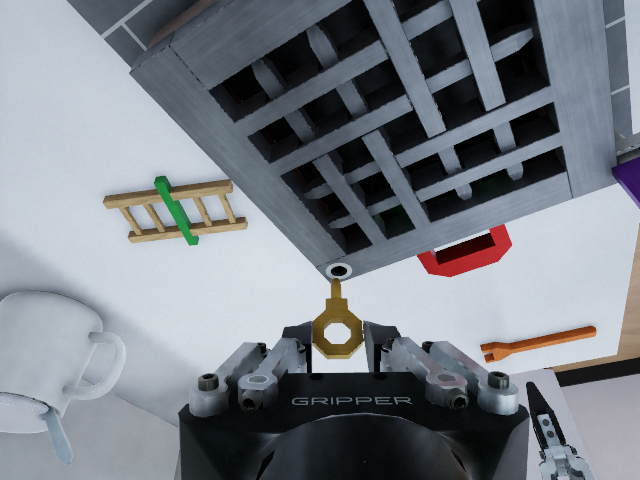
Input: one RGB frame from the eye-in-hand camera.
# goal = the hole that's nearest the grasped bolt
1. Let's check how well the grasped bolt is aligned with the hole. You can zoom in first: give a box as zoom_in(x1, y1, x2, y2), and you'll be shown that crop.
zoom_in(290, 250, 390, 350)
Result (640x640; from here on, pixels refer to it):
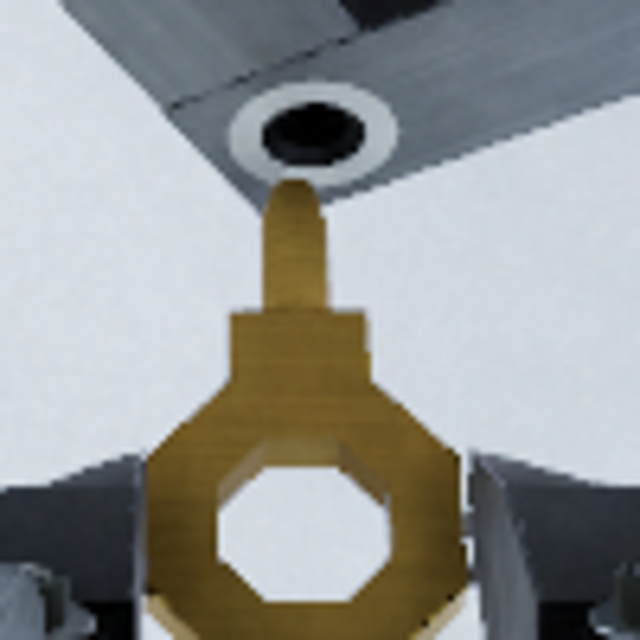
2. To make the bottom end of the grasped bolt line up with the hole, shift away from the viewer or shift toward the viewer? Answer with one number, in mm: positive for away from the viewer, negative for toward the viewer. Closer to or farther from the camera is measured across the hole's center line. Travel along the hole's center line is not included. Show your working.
Leading end at (292, 185), hole at (313, 135)
Gap along the axis ≈ 3.3 mm
Pushed straight in, it lands at (291, 156)
Its miss has a component of 19.2 px away from the viewer
Scale that way ≈ 6.94 px/mm
Offset = 19.2 / 6.94 = 2.8 mm
So: -2.8
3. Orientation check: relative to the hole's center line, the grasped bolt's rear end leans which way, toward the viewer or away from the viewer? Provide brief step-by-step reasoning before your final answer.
If it were straight, the grasped bolt would be seen about 53° from end-on
It's seen about 61° from end-on
Its rear end leans 61 - 53 = 8° away from the viewer, so its leading end points toward the viewer
So: Away
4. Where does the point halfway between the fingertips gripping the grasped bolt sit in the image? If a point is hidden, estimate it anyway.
(299, 471)
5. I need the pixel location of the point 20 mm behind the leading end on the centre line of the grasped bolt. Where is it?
(299, 393)
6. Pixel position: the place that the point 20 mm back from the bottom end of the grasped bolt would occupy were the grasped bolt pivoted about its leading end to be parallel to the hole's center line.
(303, 377)
